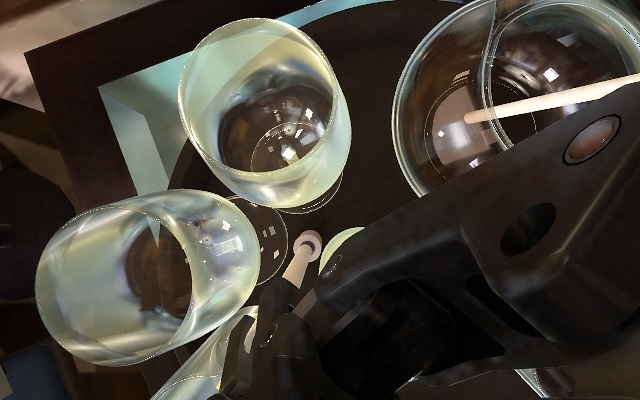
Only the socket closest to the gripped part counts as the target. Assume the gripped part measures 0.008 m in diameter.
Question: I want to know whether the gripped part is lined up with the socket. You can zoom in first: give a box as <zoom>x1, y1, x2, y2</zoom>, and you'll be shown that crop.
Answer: <zoom>250, 200, 350, 300</zoom>
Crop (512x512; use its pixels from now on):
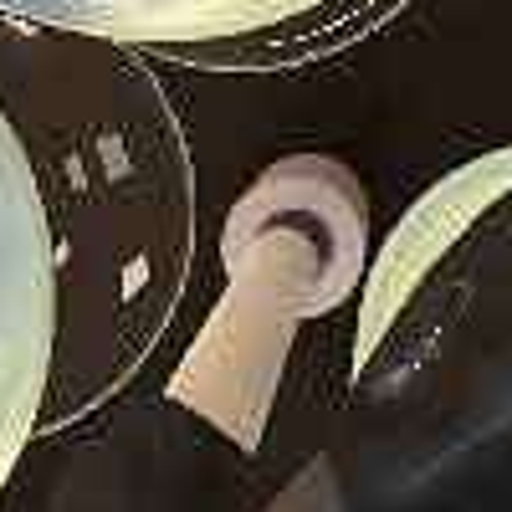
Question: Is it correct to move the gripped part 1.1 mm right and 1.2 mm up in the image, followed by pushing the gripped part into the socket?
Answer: Yes. It's already straight, so go ahead.
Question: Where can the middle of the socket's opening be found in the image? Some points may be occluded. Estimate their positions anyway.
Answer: [293, 248]
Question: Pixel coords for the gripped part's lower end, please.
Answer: [283, 261]
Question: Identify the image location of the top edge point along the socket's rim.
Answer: [293, 207]
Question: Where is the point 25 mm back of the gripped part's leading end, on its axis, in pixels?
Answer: [272, 284]
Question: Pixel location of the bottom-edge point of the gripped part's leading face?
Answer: [283, 295]
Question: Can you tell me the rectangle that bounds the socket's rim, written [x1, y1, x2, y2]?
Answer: [253, 207, 334, 288]
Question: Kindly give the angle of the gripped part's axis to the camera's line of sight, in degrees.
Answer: 6
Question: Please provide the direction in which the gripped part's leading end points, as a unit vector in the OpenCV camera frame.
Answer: [0.02, -0.01, 1.00]
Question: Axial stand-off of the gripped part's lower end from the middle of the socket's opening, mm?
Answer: Unclear from nearly end-on: probably 0 to 31 mm. A side view would help.
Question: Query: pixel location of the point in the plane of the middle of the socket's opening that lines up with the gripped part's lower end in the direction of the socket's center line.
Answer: [284, 258]
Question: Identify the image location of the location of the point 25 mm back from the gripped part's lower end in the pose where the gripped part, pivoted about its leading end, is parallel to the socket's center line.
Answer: [274, 280]
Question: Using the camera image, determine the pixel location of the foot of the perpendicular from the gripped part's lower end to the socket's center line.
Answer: [292, 250]
